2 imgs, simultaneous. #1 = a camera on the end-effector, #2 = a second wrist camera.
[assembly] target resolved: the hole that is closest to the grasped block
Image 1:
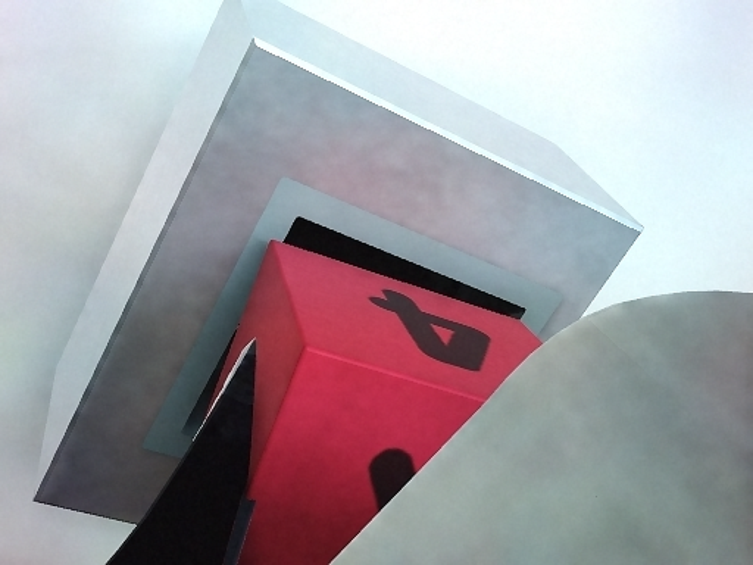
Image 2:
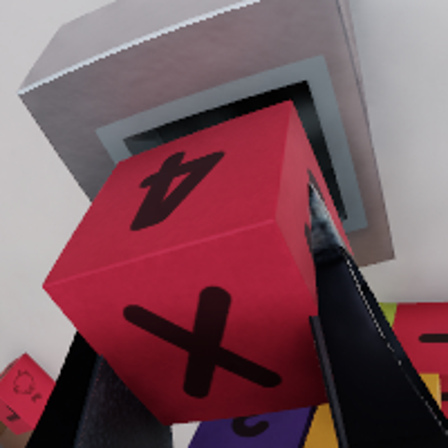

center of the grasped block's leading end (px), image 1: (351,402)
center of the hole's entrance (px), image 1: (354,370)
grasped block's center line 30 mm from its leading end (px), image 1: (384,485)
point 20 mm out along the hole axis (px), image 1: (375,436)
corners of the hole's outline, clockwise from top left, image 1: (297,215), (527,309), (400,494), (179,433)
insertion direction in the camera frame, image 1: [-0.21, -0.49, 0.84]
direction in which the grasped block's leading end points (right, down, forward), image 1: [-0.20, -0.30, 0.93]
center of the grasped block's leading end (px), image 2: (238,208)
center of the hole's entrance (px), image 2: (243,181)
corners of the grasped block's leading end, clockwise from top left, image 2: (118,161), (291,98), (353,254), (199,291)
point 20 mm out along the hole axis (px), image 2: (245,230)
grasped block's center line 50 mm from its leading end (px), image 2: (204,349)
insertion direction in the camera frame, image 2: [-0.07, -0.71, 0.70]
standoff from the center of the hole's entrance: 9.4 mm
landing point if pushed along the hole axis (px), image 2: (237,186)
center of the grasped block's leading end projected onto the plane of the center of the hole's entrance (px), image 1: (343,372)
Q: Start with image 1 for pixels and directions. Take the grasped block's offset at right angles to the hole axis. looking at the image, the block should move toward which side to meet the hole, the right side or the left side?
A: the right side
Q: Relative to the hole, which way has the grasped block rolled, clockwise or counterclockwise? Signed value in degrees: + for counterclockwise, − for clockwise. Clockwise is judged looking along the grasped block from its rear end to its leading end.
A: 5
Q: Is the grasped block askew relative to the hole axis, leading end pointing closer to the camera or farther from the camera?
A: farther
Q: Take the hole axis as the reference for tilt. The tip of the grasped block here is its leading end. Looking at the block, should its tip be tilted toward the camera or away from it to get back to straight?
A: toward
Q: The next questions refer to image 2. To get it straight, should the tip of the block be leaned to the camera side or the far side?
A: Lean it 8° to the camera side.
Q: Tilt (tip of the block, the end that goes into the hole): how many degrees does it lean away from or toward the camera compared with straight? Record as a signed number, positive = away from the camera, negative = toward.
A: 8°
